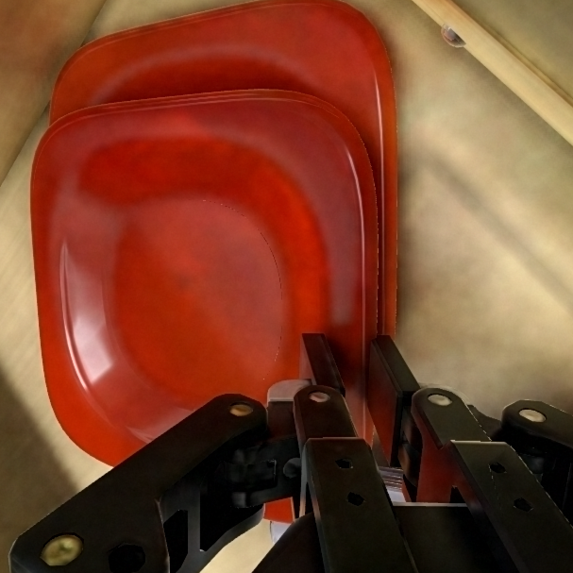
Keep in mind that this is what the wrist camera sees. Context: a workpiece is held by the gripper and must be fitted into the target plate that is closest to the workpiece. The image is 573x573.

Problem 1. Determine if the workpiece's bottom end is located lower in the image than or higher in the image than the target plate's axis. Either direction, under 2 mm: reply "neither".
Lower
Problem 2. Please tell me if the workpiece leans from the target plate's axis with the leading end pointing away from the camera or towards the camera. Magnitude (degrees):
0°
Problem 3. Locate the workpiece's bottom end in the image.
(193, 299)
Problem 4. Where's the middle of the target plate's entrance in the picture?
(188, 225)
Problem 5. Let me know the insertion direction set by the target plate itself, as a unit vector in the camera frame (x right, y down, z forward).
[0.50, -0.13, 0.86]
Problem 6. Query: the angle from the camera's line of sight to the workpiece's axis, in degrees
38°
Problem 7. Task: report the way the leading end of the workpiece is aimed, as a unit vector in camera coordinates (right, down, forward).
[0.49, -0.14, 0.86]
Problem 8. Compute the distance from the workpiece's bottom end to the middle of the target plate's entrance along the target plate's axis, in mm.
2.5 mm
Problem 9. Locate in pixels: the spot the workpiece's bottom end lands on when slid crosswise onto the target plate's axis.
(184, 226)
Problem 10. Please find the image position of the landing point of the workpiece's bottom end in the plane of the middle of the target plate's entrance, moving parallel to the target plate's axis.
(196, 297)
